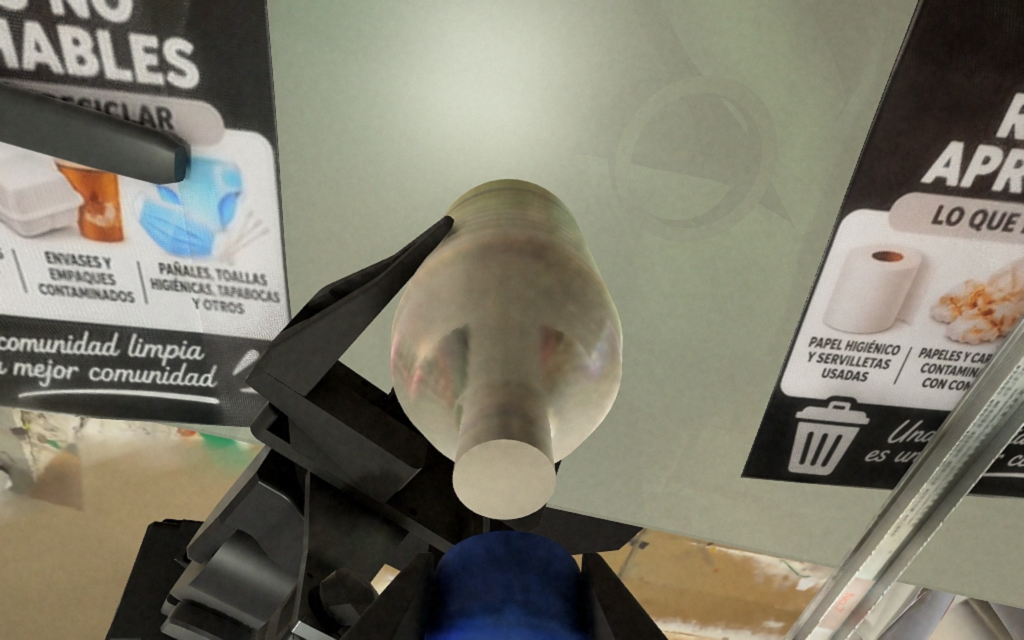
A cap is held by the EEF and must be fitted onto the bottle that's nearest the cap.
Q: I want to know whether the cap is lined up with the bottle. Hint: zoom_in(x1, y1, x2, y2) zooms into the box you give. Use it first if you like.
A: zoom_in(280, 290, 630, 640)
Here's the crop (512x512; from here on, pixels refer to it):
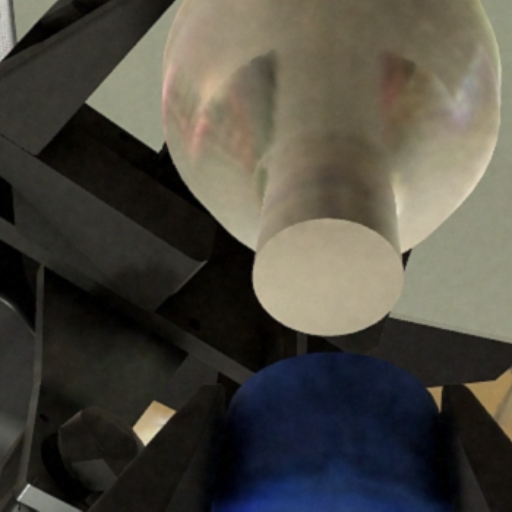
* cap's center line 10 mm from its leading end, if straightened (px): (332, 501)
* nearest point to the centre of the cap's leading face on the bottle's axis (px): (325, 413)
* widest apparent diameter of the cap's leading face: 215 px
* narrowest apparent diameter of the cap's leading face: 143 px
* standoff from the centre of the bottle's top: 24.6 mm
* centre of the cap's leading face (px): (333, 427)
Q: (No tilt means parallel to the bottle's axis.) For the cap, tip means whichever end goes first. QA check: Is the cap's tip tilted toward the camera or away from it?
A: The tip is tilted 2° toward the camera.
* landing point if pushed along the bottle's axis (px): (334, 292)
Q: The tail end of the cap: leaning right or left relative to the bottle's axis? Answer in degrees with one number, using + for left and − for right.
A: 0
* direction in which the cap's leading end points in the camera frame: [0.00, -0.45, 0.89]
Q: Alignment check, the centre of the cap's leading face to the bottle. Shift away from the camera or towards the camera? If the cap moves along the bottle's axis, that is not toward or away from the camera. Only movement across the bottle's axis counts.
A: towards
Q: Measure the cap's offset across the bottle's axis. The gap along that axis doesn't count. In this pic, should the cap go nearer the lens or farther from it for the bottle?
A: Nearer
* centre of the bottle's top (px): (328, 279)
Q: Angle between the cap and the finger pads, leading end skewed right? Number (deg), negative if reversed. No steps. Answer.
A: 0
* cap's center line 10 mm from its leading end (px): (332, 503)
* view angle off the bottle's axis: 42°
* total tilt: 2°
